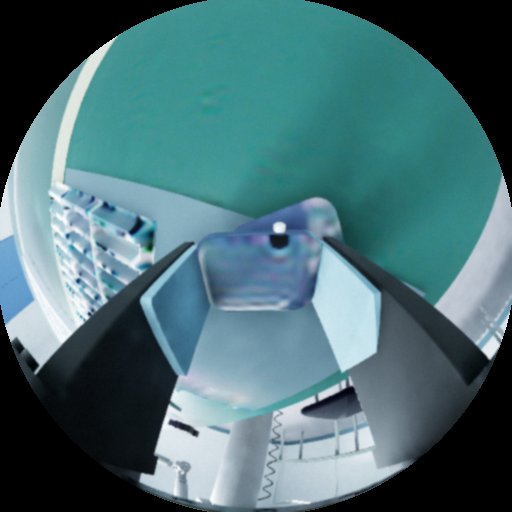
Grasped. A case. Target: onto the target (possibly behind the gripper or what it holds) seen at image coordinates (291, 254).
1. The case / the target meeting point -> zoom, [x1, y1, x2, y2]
[190, 110, 450, 370]
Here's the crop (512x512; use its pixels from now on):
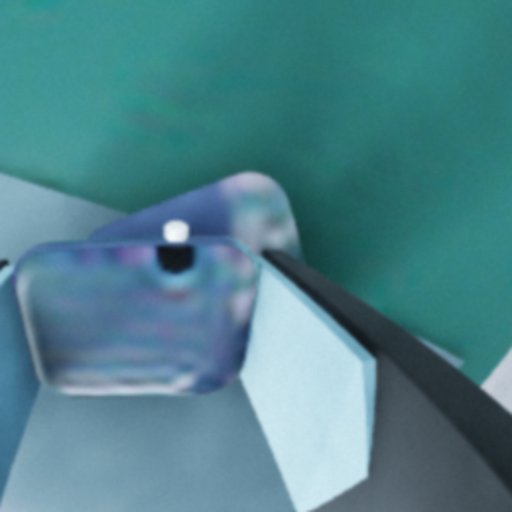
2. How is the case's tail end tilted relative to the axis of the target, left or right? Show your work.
Leading end at (137, 311)
10 mm back along its center line: (137, 343)
If it were straight, that would be at (128, 338)
The difference has a component of 9.6 px right
At about 5.76 px/mm, that's 9.6 / 5.76 = 1.7 mm
Its tail end leans asin(1.7 / 10) = 10° that way, so its leading end points left
=> right
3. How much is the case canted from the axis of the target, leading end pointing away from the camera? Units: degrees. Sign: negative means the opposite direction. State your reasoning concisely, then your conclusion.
Leading end at (137, 311)
10 mm back along its center line: (137, 343)
If it were straight, that would be at (128, 338)
The difference has a component of 4.0 px away from the camera
At about 4.83 px/mm, that's 4.0 / 4.83 = 0.8 mm
Its tail end leans asin(0.8 / 10) = 5° that way, so its leading end points towards the camera
=> -5
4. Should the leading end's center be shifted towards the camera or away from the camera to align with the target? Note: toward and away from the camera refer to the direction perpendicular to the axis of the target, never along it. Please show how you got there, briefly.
Leading end at (137, 311), target at (200, 284)
Gap along the axis ≈ 8.7 mm
Pushed straight on, it lands at (142, 293)
Its miss has a component of 17.3 px away from the camera
Scale that way ≈ 4.24 px/mm
Offset = 17.3 / 4.24 = 4.1 mm
=> towards
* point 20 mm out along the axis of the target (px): (202, 332)
